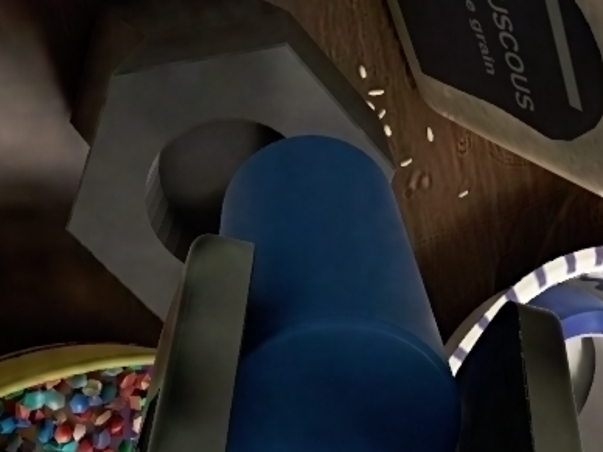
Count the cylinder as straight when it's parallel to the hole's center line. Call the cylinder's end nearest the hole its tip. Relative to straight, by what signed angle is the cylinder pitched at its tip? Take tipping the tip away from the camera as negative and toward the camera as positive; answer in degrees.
+3°
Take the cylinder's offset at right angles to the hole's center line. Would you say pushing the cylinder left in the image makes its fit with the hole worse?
No
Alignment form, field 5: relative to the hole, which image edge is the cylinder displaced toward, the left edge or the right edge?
Right edge
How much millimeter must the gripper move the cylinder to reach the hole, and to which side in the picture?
14.6 mm to the left
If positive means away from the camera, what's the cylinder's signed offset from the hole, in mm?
-9.5 mm
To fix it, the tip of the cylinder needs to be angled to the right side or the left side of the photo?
It needs to be angled to the right side.
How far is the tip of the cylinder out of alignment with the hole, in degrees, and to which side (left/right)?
2 degrees, left
